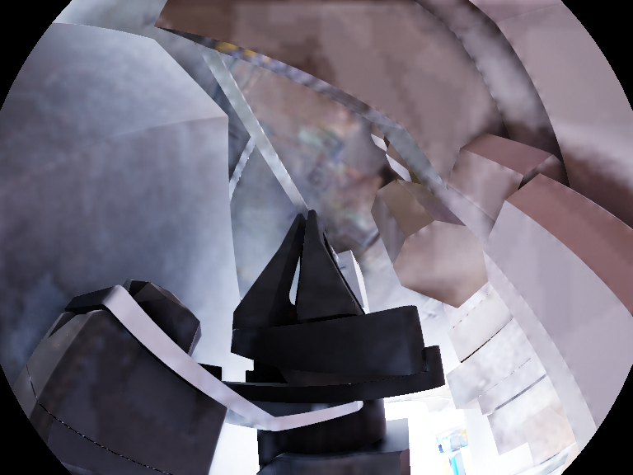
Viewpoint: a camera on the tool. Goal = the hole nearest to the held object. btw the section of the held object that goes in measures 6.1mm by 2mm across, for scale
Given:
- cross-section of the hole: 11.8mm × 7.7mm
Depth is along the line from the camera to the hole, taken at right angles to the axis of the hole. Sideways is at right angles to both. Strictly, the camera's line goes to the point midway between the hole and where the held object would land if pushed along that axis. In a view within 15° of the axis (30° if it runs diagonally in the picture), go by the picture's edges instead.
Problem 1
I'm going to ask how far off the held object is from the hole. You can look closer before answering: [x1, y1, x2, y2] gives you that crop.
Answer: [270, 210, 370, 310]
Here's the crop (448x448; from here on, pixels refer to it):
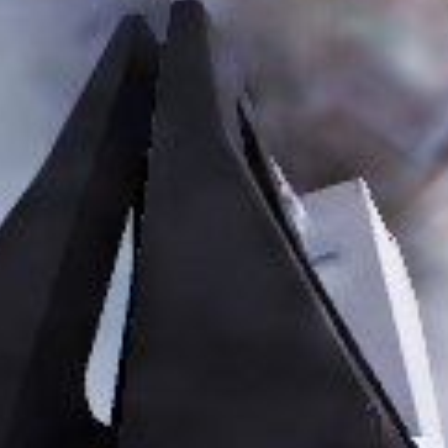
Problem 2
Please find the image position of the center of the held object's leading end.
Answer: [293, 228]
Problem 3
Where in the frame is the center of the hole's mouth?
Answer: [306, 248]
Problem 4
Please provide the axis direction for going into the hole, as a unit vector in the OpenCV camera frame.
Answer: [0.34, 0.53, 0.78]
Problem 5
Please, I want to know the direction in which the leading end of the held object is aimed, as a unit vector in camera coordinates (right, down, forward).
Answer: [0.35, 0.56, 0.75]
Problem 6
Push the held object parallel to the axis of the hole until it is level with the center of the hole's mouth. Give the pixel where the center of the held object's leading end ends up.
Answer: [294, 229]
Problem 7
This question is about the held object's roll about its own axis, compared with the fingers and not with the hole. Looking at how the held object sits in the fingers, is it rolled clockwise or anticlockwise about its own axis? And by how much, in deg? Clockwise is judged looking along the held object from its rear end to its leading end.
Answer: Can't tell exactly from this view: somewhere between 12 degrees clockwise and 18 degrees anticlockwise. I'd look again from closer, or from another side.
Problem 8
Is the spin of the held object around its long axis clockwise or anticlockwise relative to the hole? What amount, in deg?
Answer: Can't tell exactly from this view: probably between 24 degrees clockwise and 5 degrees anticlockwise. I'd look again from closer, or from another side.
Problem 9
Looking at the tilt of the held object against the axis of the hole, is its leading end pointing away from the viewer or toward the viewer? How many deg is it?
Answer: Hard to tell from this view: probably between 42 degrees toward and 8 degrees away. A closer look or another angle would help.
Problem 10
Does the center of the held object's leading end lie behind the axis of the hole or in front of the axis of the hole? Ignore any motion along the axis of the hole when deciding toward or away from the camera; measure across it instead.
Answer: Behind
